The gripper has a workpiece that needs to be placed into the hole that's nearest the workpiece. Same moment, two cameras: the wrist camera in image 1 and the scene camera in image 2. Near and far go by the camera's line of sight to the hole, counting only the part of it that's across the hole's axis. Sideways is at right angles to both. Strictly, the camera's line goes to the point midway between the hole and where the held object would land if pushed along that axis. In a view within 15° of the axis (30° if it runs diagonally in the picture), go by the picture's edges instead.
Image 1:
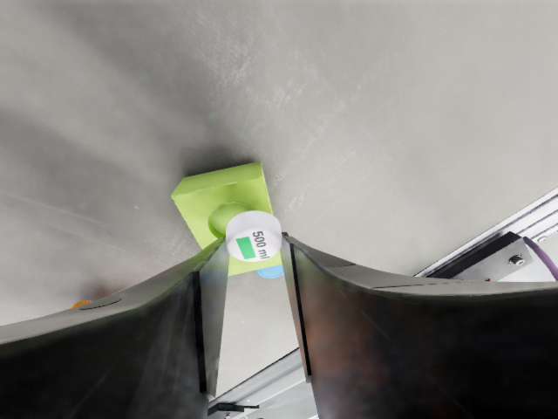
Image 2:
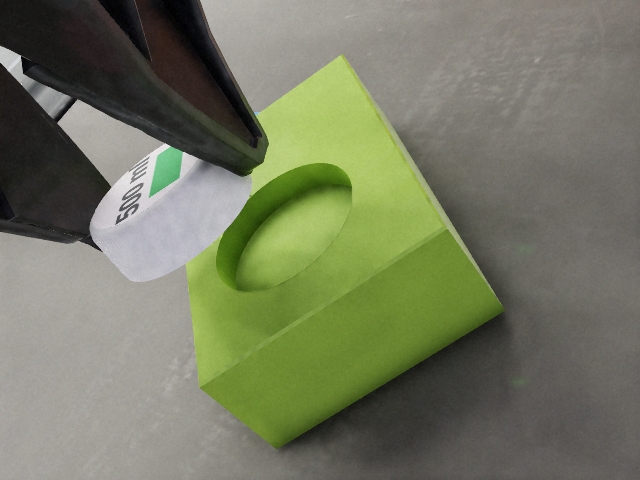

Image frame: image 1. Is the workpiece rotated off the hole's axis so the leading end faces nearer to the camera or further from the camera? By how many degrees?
8° nearer
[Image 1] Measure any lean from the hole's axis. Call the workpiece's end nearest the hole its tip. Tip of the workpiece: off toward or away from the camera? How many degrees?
Toward, 8°
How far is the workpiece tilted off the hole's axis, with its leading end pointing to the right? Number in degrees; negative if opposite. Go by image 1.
-1
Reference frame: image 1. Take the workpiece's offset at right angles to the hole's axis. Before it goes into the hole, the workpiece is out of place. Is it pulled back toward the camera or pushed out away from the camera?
Pulled back
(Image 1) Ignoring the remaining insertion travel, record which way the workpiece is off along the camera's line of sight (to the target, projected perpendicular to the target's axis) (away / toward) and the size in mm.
Toward, 7 mm
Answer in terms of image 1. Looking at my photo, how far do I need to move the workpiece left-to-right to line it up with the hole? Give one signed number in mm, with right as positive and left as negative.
-12 mm
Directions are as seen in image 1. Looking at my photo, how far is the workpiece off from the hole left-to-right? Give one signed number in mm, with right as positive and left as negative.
+12 mm
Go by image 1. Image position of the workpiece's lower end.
(254, 230)
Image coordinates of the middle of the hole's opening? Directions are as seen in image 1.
(235, 224)
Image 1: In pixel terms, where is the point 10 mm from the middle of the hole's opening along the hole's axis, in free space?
(234, 233)
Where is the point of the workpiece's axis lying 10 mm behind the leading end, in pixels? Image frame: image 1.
(254, 243)
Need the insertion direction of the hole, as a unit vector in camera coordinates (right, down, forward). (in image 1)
[-0.13, -0.55, 0.83]
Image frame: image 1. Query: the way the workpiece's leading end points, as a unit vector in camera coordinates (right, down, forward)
[-0.13, -0.66, 0.74]
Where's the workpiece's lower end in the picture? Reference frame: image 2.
(187, 223)
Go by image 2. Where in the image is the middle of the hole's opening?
(281, 224)
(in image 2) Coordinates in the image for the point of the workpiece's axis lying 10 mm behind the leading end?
(156, 187)
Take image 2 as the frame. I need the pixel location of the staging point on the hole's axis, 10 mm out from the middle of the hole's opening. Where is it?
(254, 194)
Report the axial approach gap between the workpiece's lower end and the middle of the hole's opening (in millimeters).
16
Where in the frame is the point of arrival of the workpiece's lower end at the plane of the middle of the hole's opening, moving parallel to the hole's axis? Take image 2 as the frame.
(232, 267)
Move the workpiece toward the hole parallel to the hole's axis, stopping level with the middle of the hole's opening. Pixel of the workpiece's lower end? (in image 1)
(253, 215)
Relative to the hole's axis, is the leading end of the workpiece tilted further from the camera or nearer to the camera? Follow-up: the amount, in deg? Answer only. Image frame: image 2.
7° nearer
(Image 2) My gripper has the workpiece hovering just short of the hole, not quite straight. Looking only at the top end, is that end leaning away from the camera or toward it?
Away from the camera.
